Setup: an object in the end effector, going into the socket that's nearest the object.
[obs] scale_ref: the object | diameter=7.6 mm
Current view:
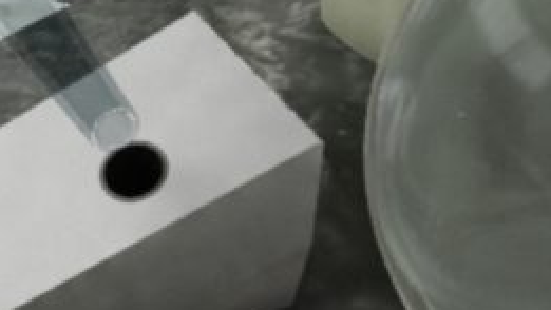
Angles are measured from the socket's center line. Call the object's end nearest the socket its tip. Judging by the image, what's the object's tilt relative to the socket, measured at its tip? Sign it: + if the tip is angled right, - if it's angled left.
6°
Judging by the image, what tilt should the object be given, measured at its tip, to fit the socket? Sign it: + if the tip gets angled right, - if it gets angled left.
-6°
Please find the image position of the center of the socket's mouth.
x=132, y=170
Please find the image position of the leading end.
x=114, y=130
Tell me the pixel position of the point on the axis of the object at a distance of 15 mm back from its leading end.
x=69, y=69
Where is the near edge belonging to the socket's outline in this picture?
x=144, y=194
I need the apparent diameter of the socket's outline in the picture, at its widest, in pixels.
61
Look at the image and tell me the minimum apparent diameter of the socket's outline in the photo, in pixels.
51
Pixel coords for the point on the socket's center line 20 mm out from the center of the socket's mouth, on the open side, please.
x=97, y=100
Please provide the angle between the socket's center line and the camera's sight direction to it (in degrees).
31
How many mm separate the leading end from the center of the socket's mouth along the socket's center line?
12 mm
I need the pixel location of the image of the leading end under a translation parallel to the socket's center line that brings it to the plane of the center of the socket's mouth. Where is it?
x=134, y=169
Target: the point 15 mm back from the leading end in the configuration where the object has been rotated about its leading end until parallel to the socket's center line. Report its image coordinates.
x=82, y=64
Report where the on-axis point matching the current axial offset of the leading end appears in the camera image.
x=112, y=131
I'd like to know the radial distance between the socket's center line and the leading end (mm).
0
